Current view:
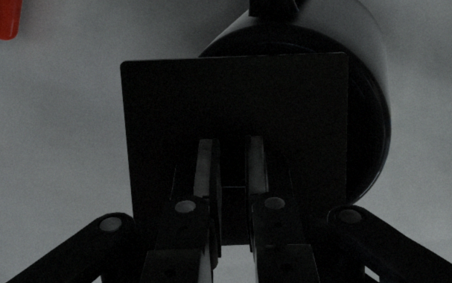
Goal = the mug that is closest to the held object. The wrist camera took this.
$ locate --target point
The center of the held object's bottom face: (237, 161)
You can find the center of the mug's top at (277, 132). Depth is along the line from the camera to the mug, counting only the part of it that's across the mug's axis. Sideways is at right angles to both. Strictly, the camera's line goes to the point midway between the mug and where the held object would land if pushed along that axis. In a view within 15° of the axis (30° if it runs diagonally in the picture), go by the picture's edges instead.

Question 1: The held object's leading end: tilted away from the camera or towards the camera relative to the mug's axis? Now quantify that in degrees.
away, 11.6 deg
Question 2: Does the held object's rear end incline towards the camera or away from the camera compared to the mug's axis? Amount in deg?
towards, 11.6 deg
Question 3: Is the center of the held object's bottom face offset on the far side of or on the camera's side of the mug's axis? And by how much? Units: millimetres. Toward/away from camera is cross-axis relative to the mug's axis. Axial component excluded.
far side, 9.2 mm
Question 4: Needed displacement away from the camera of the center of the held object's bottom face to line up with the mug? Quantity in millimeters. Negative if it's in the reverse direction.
-9.2
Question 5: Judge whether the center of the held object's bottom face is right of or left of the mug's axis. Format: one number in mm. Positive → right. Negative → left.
-8.6
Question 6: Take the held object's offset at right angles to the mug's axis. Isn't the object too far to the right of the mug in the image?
No
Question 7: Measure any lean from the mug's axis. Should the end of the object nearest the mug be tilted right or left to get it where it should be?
right
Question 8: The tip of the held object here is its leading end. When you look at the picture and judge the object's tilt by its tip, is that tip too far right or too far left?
The tip is too far left.
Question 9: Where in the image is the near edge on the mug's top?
(322, 39)
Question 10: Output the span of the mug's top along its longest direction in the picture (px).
214 px
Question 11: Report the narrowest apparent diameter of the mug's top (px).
187 px
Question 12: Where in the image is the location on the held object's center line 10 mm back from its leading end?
(238, 172)
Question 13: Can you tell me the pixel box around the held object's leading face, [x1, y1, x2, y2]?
[120, 51, 347, 261]
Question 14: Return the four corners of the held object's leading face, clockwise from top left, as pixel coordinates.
(120, 60), (347, 51), (343, 252), (138, 261)
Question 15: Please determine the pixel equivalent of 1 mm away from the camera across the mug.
2.4
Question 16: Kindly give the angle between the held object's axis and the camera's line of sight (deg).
22.3 deg
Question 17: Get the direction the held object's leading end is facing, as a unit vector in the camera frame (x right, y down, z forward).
[-0.02, -0.25, 0.97]
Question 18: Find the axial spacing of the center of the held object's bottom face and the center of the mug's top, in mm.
16.1 mm
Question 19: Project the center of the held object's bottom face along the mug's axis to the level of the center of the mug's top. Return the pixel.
(247, 142)
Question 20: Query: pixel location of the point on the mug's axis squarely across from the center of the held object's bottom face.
(269, 151)
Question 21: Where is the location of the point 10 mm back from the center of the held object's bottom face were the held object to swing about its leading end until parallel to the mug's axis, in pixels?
(230, 175)
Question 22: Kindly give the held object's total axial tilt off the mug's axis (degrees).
16.6 deg
